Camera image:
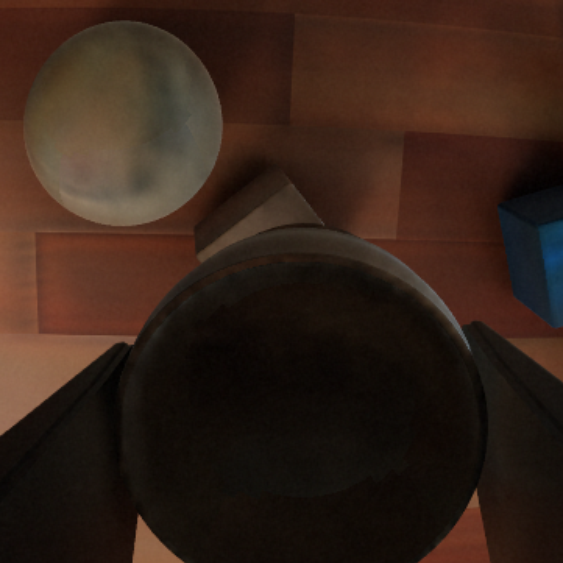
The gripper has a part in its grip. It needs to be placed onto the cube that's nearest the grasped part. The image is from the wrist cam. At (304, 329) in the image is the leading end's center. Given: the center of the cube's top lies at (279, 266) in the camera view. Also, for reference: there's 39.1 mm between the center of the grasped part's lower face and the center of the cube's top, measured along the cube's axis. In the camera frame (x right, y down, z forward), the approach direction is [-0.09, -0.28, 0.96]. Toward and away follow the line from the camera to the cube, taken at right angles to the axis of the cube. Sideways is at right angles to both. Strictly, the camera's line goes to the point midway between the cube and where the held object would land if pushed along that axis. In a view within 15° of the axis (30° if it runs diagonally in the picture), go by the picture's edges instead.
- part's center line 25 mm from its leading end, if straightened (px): (327, 383)
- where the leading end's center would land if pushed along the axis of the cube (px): (280, 272)
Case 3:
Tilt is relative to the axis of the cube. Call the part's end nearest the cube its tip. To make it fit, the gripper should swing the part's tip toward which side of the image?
Left
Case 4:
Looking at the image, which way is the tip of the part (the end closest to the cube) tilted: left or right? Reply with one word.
right
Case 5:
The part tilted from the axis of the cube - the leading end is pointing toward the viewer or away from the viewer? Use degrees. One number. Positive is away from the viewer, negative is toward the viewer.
9
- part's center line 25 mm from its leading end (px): (303, 367)
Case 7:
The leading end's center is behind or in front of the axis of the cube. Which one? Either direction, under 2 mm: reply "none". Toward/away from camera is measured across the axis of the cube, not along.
none
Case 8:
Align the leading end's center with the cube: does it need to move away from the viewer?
no
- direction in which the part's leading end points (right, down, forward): [0.07, -0.17, 0.98]
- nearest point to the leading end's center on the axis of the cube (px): (304, 322)
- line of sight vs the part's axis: 14°
